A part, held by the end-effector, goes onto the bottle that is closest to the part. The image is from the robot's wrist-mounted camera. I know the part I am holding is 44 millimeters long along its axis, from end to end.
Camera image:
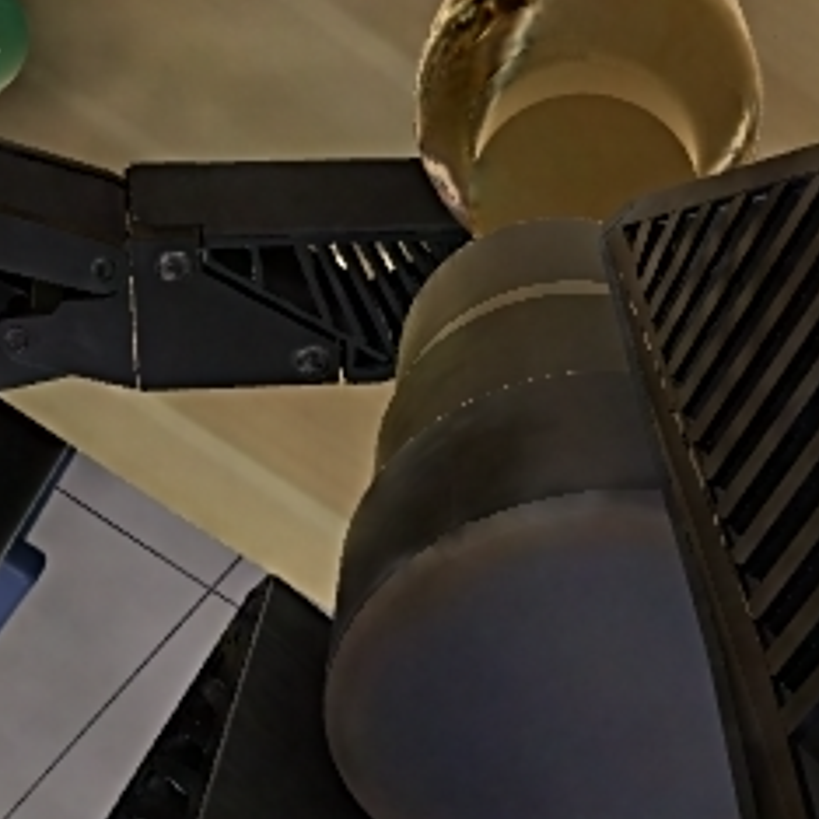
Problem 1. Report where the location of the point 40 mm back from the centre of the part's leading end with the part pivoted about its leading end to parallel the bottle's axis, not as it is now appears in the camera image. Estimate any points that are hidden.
(523, 688)
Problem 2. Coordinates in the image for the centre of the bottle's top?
(584, 204)
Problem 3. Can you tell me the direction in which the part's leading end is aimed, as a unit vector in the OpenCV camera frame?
[-0.01, -0.51, 0.86]
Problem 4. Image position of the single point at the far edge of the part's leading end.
(545, 488)
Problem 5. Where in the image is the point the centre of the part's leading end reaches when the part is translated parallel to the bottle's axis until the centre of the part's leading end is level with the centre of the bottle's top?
(567, 210)
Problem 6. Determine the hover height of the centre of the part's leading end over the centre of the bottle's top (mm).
31.5 mm
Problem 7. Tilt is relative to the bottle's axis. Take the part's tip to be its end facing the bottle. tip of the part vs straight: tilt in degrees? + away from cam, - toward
+2.6°
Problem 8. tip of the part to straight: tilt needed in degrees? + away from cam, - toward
-2.6°
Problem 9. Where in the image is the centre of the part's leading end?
(554, 358)
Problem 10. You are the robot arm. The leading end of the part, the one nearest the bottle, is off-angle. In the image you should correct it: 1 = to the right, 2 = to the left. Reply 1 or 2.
1
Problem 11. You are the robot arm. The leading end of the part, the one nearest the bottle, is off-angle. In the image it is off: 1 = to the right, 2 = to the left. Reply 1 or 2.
2
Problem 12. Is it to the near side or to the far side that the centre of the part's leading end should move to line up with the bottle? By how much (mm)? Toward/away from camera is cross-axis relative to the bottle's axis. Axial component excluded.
Near side, 0.9 mm
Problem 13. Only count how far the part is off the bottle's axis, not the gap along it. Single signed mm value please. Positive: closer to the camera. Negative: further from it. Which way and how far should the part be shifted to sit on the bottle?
0.9
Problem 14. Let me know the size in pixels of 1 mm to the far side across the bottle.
8.6
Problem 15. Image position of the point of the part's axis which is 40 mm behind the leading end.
(602, 669)
